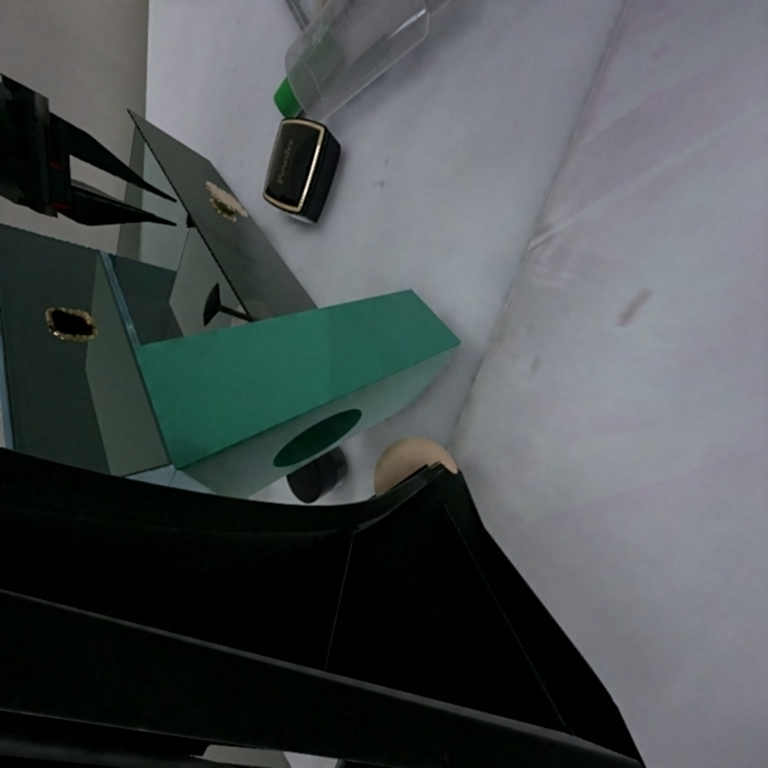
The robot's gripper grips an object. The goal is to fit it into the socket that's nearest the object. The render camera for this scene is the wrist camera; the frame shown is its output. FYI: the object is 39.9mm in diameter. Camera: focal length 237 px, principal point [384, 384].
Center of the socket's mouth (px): [321, 438]
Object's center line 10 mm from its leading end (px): [403, 461]
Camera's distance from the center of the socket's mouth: 11.7 cm
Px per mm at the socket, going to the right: 2.3
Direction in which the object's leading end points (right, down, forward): [-0.54, -0.78, 0.30]
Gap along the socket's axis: 19.8 mm
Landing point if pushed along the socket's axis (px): [370, 412]
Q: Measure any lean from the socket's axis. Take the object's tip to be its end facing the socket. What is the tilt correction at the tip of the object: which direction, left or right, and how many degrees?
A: Left, 2°
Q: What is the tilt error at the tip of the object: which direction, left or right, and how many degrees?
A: Right, 2°
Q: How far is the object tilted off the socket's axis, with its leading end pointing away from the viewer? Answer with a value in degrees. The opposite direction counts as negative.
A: -1
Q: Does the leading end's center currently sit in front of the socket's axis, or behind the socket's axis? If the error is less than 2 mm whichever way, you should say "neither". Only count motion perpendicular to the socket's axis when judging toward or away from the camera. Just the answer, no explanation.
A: Behind
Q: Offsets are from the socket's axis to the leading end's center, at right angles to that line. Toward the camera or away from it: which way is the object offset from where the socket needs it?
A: Away
